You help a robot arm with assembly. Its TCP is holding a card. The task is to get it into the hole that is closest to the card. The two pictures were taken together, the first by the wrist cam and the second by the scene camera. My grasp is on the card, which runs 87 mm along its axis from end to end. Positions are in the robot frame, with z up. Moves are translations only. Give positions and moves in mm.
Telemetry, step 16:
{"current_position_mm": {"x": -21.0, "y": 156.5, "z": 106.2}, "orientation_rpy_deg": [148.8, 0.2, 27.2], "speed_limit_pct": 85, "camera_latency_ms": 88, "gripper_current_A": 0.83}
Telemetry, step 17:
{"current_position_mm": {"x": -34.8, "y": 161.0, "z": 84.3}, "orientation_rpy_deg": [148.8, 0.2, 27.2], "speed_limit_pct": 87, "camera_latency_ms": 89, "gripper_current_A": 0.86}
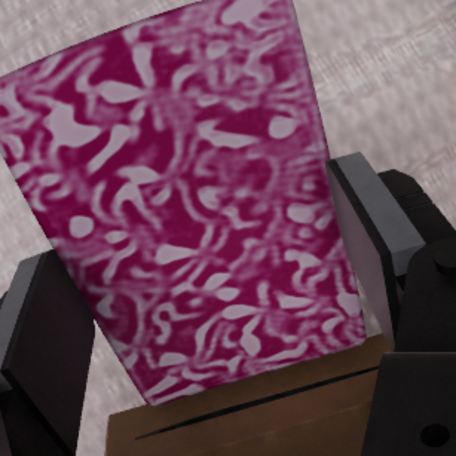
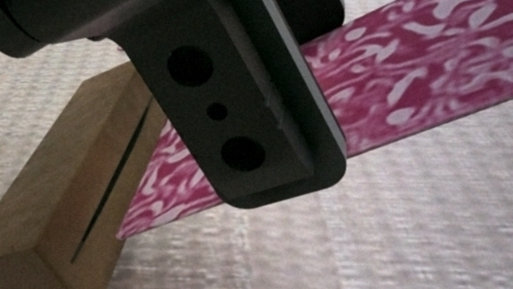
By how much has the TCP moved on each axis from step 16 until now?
{"x": -13.8, "y": 4.5, "z": -21.9}
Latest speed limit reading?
87%
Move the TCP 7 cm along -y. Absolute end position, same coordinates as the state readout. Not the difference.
{"x": -34.8, "y": 91.0, "z": 84.3}
